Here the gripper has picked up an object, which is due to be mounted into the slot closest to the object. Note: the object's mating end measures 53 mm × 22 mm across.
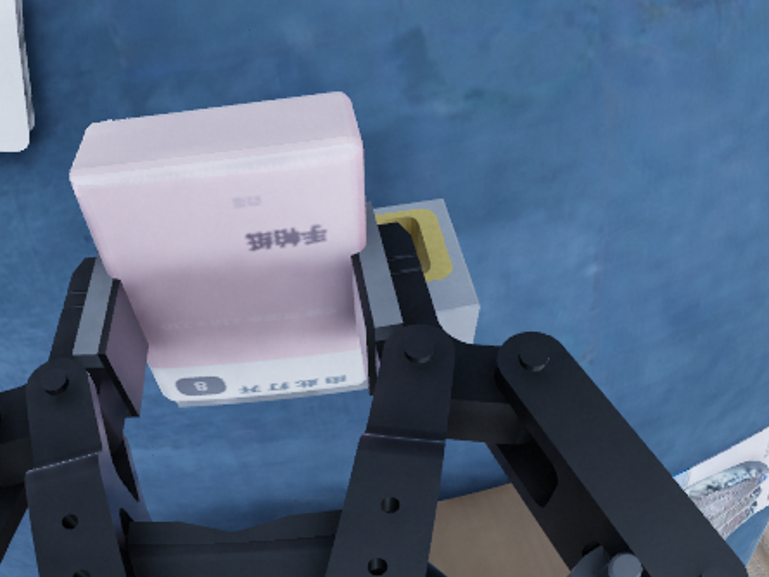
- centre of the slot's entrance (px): (334, 256)
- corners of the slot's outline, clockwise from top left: (242, 238), (416, 214), (433, 273), (244, 298)
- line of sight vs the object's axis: 36°
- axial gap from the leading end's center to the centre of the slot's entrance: 1.2 mm
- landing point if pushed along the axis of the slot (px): (266, 368)

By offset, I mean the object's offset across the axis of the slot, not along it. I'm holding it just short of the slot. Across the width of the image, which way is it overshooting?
To the left.

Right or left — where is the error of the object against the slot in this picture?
Left

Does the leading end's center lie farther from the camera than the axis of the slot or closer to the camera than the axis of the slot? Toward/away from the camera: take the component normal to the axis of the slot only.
closer

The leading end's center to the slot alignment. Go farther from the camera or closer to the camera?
farther

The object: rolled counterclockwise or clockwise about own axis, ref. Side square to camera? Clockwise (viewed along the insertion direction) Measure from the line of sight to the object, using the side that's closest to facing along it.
clockwise

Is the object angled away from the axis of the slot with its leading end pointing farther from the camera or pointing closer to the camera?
closer

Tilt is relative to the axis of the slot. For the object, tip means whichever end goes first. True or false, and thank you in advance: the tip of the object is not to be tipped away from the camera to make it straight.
False

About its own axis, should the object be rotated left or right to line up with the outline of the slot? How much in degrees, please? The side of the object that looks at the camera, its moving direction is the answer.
0°
